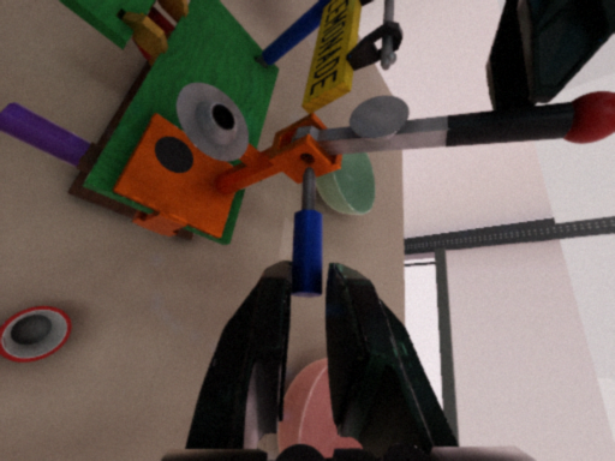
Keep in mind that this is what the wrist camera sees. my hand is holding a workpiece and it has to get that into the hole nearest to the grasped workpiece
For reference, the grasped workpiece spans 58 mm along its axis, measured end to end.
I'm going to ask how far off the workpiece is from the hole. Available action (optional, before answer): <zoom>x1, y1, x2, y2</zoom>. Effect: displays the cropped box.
<zoom>240, 120, 370, 250</zoom>
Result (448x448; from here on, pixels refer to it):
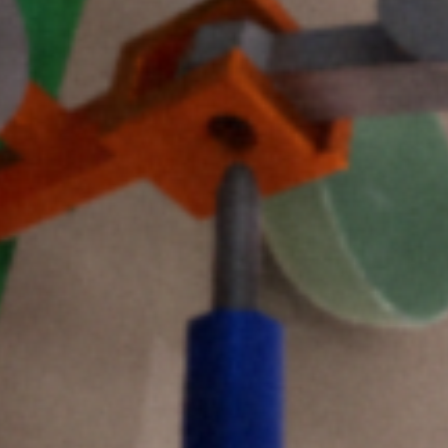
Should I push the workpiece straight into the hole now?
No. Swing the workpiece's rear end 8° left, pivoting on its leading end. Shift the workpiece 2 mm left. Then push it straight in.
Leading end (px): (238, 169)
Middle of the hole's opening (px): (229, 134)
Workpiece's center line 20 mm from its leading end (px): (235, 299)
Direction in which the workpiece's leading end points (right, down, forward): [0.02, -0.92, 0.38]
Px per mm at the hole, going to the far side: 4.6
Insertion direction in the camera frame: [0.16, -0.91, 0.39]
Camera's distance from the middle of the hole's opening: 12.8 cm
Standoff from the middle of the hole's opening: 5 mm
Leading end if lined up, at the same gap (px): (223, 164)
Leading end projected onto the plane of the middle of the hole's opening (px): (244, 138)
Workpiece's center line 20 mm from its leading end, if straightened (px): (214, 296)
